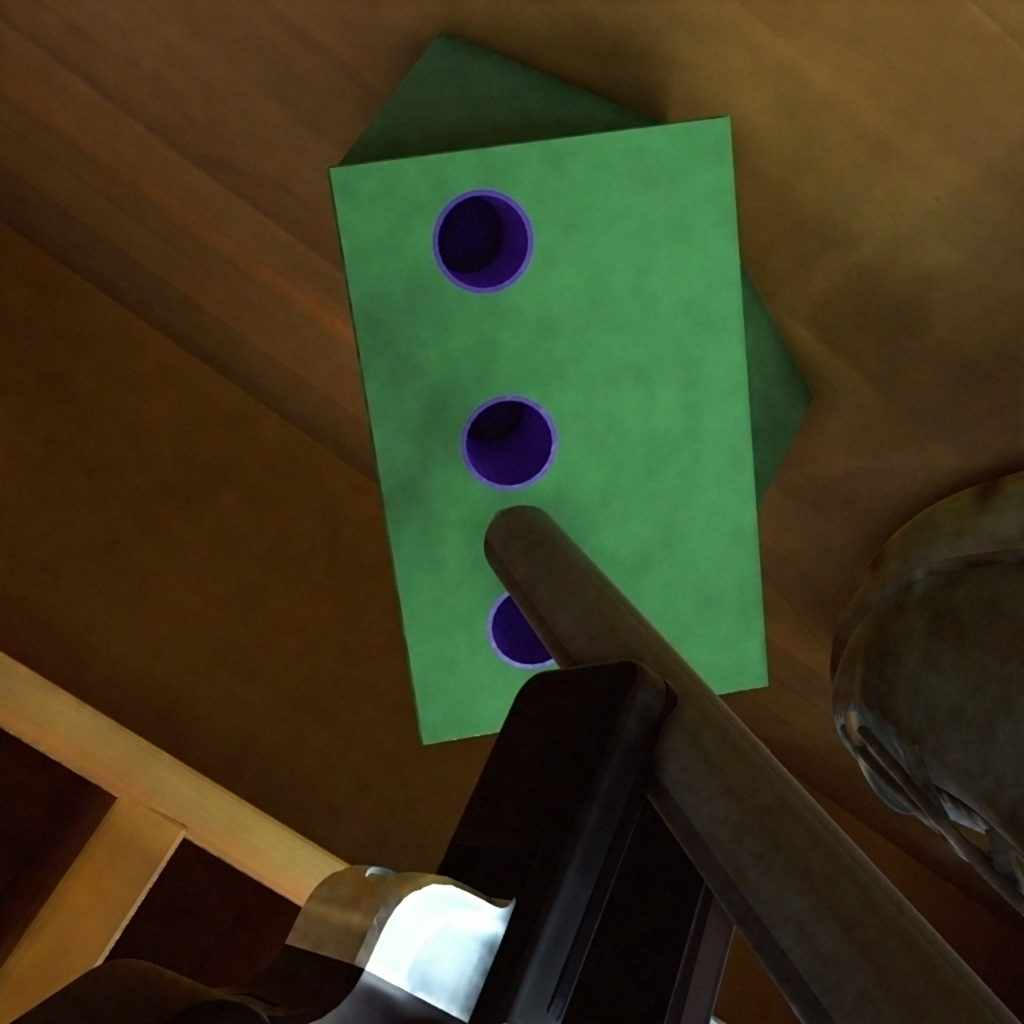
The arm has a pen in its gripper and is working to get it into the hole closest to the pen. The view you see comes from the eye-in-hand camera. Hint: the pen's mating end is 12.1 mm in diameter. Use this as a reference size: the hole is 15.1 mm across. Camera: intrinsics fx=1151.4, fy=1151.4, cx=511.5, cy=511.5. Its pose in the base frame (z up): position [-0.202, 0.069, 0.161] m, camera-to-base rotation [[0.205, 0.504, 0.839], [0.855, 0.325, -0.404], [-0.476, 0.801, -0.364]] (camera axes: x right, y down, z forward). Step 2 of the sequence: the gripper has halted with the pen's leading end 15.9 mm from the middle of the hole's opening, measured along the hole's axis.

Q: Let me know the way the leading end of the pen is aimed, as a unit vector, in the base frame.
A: [0.56, -0.69, -0.46]
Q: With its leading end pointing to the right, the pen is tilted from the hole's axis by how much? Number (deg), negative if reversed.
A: -8
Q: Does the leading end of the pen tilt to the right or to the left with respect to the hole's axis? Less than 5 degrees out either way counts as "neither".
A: left
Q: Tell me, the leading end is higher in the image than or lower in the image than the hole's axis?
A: lower
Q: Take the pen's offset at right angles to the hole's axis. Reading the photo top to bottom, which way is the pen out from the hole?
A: Toward the bottom
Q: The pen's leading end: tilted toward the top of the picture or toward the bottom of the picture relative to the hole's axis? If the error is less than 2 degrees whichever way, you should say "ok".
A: up
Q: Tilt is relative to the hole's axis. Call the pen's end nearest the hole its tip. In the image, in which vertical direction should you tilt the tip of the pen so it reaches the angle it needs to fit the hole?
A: Down
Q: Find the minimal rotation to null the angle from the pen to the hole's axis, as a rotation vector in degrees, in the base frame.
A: [5, -1, 7]
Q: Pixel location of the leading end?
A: (502, 517)
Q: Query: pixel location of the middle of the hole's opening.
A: (509, 443)
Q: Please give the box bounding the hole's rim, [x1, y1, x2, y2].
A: [465, 400, 552, 485]
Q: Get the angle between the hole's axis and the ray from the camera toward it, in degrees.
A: 14
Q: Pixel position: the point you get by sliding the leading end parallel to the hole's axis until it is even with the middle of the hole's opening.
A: (491, 493)
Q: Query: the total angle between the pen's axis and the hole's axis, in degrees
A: 8
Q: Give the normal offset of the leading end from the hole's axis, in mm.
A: 9.4
